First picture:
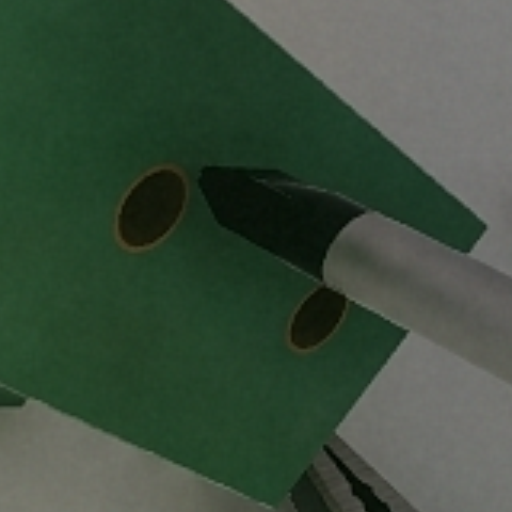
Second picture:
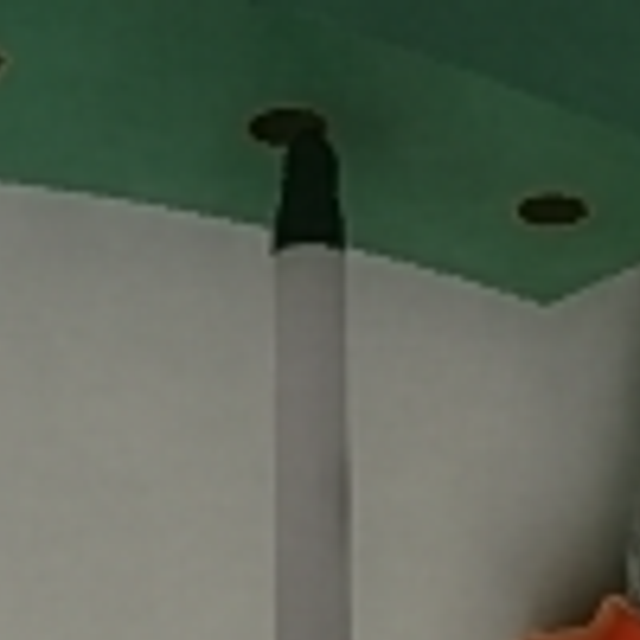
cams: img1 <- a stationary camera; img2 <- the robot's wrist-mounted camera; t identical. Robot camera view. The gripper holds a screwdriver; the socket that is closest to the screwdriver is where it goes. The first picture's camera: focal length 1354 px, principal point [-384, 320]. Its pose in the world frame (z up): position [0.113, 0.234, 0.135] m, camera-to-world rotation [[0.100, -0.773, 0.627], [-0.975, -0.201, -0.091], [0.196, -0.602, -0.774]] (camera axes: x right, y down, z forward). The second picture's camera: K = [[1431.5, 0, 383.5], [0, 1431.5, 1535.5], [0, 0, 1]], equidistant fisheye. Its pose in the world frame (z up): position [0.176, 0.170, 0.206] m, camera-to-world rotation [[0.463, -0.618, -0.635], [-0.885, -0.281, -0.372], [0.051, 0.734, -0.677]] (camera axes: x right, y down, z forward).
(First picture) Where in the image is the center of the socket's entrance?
[152, 208]

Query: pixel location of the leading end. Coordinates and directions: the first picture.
[206, 175]

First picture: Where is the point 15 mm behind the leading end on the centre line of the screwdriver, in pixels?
[361, 254]

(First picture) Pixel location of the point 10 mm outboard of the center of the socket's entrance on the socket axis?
[245, 259]

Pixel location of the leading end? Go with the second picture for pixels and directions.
[308, 129]

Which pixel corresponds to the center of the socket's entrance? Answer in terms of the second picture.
[287, 127]

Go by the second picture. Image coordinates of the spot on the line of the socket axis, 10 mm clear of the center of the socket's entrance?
[288, 212]

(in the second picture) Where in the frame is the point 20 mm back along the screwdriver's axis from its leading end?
[309, 313]

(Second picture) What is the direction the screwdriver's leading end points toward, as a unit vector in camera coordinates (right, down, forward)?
[-0.01, -0.92, -0.39]

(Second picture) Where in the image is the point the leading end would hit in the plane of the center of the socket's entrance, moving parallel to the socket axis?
[308, 105]

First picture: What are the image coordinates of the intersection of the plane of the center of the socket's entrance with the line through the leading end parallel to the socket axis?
[178, 161]

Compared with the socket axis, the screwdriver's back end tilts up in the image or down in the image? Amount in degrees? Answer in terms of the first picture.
1° down

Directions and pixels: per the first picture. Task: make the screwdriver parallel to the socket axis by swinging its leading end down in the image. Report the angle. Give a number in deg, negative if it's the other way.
1

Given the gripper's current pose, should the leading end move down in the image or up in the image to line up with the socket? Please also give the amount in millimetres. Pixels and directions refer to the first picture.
4.3 mm down

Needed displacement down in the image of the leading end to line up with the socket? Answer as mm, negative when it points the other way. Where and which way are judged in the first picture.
4.3
